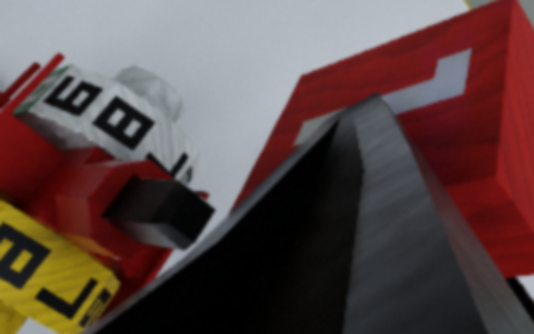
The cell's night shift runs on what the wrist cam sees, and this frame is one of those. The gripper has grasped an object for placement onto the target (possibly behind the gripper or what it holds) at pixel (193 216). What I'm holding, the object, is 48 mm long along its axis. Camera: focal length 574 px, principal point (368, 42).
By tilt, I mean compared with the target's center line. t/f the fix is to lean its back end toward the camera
true
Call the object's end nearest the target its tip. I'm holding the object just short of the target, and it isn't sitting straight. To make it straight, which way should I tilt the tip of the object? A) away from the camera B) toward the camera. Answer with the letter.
A
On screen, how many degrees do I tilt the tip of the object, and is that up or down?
12.5°, up
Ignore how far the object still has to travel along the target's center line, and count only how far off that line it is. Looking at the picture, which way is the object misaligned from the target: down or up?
Up
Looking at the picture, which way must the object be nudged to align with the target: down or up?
Down
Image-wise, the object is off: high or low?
High
